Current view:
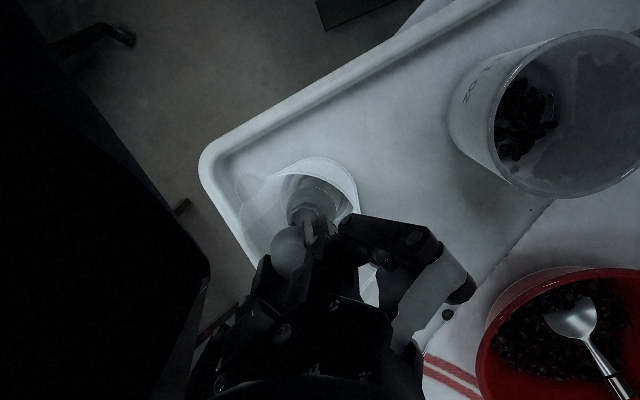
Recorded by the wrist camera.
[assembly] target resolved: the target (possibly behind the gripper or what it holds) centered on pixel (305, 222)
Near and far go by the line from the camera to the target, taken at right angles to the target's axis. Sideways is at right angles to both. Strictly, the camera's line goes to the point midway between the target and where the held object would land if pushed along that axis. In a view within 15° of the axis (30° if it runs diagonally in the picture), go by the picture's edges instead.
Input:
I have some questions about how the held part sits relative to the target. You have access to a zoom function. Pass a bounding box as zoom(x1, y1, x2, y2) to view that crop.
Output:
zoom(230, 170, 350, 290)
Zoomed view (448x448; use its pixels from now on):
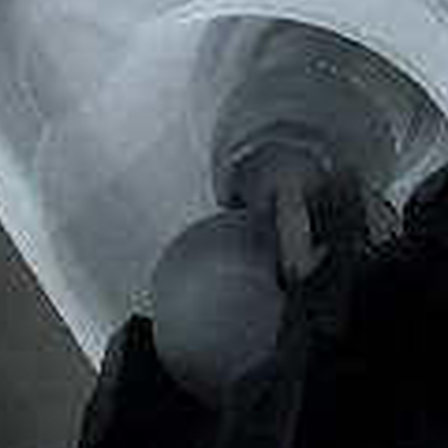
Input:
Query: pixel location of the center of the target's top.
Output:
(282, 196)
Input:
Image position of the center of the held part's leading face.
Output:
(247, 298)
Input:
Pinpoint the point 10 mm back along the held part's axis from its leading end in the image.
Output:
(246, 328)
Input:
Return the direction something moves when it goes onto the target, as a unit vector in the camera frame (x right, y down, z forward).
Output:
[0.14, -0.31, 0.94]
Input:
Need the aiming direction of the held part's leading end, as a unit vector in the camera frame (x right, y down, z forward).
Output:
[-0.06, -0.31, 0.95]
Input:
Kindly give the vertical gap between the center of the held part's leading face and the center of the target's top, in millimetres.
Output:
33.2
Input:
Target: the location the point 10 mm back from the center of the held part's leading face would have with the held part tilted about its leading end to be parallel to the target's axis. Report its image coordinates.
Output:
(233, 328)
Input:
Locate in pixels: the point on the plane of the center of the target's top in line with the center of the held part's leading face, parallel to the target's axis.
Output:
(284, 218)
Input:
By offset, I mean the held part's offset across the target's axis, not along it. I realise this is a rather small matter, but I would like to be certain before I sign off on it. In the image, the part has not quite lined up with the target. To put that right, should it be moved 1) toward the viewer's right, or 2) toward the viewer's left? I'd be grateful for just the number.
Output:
2
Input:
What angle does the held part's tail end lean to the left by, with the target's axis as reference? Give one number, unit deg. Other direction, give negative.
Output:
-11
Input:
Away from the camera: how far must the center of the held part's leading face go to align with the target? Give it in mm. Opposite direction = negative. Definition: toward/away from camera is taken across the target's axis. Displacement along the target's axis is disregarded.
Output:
-3.8
